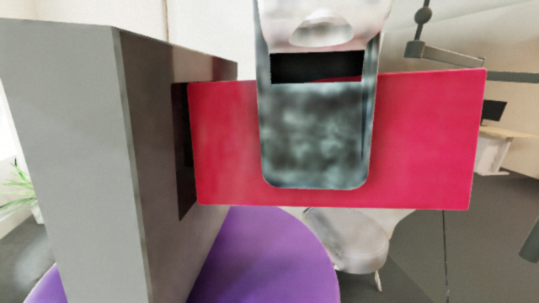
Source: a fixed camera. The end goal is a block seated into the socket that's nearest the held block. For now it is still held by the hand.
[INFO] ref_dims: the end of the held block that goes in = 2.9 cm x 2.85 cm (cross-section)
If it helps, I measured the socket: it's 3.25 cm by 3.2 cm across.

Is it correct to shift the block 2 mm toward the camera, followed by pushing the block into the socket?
No. Swing the block's back end 7° down in the image and 4° away from the camera, pivoting on its leading end. Roll it 8° counterclockwise, as seen from its back end. Then make that move, and slide it straight in.
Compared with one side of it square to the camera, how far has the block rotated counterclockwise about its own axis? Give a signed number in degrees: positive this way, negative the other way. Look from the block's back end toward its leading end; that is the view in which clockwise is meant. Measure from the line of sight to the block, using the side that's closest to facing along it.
7
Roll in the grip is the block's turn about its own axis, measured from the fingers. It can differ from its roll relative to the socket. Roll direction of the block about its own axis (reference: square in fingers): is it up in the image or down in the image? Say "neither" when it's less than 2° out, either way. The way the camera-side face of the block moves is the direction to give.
Up
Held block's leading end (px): (214, 139)
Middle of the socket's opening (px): (203, 140)
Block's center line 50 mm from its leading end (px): (396, 136)
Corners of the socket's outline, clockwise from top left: (170, 82), (221, 80), (220, 169), (179, 223)
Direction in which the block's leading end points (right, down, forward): [-0.99, 0.01, 0.13]
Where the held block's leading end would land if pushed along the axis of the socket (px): (206, 138)
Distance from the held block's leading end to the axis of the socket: 2 mm
